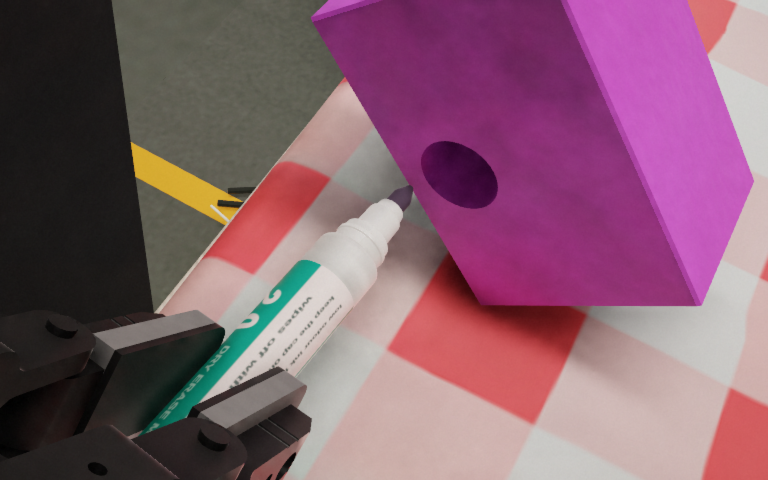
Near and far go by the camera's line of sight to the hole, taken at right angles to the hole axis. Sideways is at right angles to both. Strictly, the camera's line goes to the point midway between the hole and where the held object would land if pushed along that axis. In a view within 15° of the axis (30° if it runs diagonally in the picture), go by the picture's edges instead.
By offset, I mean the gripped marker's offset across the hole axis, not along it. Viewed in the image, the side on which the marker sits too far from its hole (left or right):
Left
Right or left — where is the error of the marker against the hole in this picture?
Left
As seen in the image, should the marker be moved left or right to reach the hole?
Right
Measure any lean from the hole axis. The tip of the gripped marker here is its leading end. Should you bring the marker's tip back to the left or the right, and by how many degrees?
The left, 3°
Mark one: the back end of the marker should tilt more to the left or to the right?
right
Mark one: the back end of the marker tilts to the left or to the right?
left
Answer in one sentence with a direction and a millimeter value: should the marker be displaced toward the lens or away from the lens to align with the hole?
It should be displaced 10.4 mm toward the lens.
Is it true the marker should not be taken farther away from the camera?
Yes
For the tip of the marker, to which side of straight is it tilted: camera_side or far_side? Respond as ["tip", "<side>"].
["tip", "camera_side"]
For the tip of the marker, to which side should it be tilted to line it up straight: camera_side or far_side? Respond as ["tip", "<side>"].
["tip", "far_side"]
